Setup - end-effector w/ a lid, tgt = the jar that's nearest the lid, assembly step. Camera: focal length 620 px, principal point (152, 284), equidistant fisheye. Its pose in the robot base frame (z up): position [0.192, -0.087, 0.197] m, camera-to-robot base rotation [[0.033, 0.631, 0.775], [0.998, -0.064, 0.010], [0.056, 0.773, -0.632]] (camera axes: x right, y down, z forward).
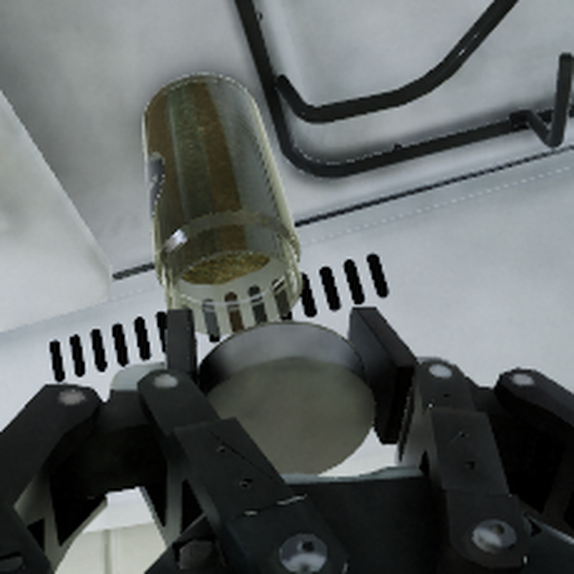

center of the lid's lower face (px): (278, 390)
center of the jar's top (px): (234, 296)
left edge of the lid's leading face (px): (191, 404)
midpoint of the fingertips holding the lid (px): (269, 337)
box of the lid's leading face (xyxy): [190, 319, 364, 448]
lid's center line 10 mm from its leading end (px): (283, 417)
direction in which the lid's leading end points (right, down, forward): [0.03, -0.55, 0.84]
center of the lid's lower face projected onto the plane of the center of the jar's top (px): (259, 291)
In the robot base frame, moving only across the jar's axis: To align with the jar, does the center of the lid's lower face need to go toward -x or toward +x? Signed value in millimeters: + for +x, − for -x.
1.8
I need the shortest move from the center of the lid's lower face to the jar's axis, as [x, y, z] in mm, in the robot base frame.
[1.8, -7.0, 0.0]
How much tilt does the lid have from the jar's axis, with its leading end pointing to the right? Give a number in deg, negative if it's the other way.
1
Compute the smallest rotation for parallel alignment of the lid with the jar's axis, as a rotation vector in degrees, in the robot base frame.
[-4, 18, 0]
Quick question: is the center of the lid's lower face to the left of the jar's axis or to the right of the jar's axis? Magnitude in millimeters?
right, 7.3 mm
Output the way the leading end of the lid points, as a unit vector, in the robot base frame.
[0.30, 0.07, -0.95]
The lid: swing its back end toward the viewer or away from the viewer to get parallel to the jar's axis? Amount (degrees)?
away, 18°
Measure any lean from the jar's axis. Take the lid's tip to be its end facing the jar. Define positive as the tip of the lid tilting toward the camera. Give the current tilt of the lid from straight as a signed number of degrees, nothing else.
-18
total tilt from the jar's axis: 18°
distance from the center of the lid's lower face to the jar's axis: 7.3 mm
